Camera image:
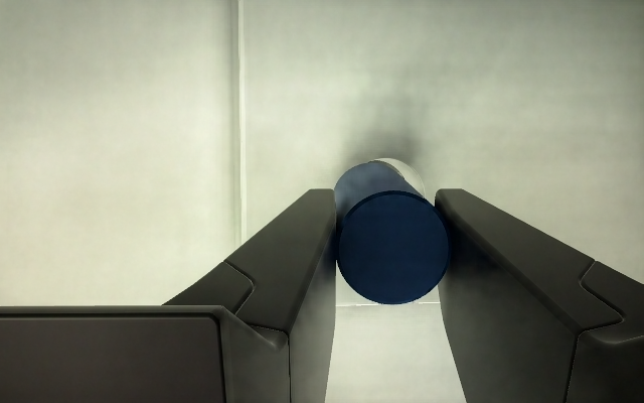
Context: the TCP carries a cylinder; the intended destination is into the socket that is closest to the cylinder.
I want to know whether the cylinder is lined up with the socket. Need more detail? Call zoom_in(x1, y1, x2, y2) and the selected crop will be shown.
zoom_in(240, 80, 470, 310)
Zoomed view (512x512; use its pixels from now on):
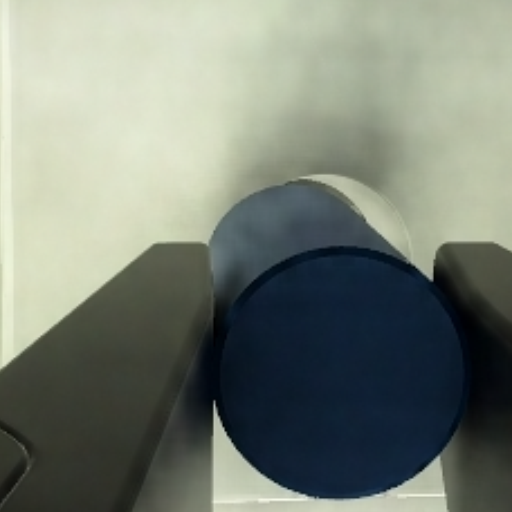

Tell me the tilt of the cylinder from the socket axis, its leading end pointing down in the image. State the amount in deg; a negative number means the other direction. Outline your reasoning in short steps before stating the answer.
Leading end at (290, 270)
30 mm back along its center line: (316, 324)
If it were straight, that would be at (367, 283)
The difference has a component of 41.1 px down in the image
At about 13.5 px/mm, that's 41.1 / 13.5 = 3.0 mm
Its tail end leans asin(3.0 / 30) = 6° that way, so its leading end points up in the image
=> -6

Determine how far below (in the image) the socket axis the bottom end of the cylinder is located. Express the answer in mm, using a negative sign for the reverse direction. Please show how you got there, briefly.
Leading end at (290, 270), socket at (324, 261)
Gap along the axis ≈ 6.2 mm
Pushed straight in, it lands at (278, 268)
Its miss has a component of 7.1 px down in the image
Scale that way ≈ 10.31 px/mm
Offset = 7.1 / 10.31 = 0.7 mm
=> 0.7

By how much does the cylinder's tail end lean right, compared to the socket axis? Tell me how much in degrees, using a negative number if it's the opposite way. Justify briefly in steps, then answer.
Leading end at (290, 270)
30 mm back along its center line: (316, 324)
If it were straight, that would be at (367, 283)
The difference has a component of 49.4 px left
At about 13.31 px/mm, that's 49.4 / 13.31 = 3.7 mm
Its tail end leans asin(3.7 / 30) = 7° that way, so its leading end points right
=> -7

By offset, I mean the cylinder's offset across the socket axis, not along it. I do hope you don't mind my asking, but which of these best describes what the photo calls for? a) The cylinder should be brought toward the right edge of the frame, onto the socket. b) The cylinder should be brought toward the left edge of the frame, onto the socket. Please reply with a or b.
a

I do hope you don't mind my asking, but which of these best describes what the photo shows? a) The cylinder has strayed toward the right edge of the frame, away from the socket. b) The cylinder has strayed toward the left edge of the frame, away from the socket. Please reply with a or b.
b

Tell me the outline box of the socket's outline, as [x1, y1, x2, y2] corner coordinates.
[240, 174, 409, 348]

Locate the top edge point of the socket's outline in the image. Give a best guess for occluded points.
(325, 174)

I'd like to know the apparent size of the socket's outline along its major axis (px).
174 px

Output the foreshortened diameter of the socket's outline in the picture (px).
167 px

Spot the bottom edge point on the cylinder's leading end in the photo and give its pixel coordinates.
(289, 355)

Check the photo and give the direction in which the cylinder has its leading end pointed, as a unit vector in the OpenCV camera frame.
[0.00, -0.13, 0.99]

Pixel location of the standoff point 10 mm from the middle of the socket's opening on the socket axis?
(348, 264)
